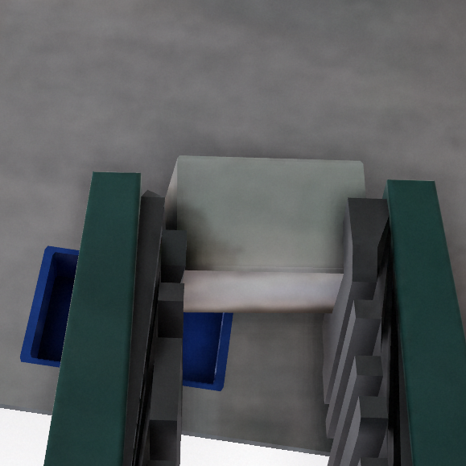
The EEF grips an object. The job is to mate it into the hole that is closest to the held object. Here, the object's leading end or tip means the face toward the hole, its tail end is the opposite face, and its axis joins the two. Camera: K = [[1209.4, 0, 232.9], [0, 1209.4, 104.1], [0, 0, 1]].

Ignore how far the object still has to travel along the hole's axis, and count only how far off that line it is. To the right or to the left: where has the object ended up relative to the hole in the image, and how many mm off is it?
To the right, 11.9 mm
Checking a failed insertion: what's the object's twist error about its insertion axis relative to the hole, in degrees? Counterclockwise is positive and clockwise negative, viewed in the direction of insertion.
8.2°
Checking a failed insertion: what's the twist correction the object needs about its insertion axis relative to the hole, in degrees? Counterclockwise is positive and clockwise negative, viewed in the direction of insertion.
-8.2°
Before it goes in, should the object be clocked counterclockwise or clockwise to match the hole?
clockwise
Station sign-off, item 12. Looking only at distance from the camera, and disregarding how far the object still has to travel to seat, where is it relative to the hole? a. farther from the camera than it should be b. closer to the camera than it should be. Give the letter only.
b
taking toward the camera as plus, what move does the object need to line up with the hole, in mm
-1.5 mm
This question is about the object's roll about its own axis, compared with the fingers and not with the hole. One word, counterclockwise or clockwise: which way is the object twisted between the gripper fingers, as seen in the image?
counterclockwise
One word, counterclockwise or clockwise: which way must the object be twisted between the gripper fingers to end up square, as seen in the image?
clockwise
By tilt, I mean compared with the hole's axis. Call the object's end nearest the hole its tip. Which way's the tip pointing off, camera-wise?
Away from the camera.
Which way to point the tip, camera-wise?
Toward the camera.
